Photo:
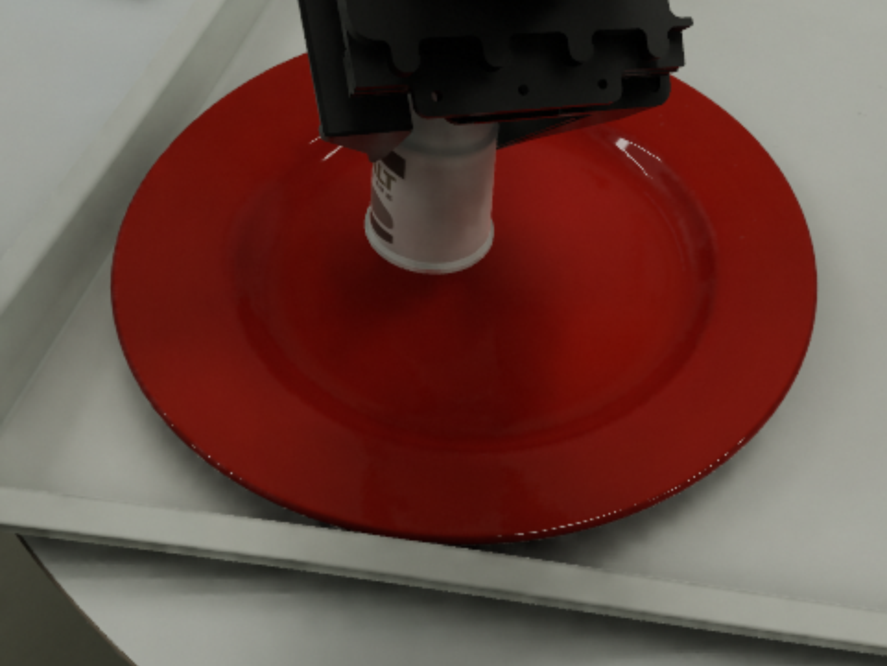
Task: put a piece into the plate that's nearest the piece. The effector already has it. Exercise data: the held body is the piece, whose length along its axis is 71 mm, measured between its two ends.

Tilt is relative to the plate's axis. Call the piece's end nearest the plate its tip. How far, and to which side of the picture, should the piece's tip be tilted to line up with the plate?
7° to the right
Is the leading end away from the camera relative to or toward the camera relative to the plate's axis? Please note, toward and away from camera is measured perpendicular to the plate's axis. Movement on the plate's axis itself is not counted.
toward
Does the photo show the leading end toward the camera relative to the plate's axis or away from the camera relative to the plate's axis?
toward
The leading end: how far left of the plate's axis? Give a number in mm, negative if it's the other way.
20.8
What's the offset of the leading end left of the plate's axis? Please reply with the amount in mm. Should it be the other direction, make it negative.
20.8
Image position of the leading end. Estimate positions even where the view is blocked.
[430, 229]
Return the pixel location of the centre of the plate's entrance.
[487, 236]
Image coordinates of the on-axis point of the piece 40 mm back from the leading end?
[436, 137]
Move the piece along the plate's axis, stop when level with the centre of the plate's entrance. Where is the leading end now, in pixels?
[431, 246]
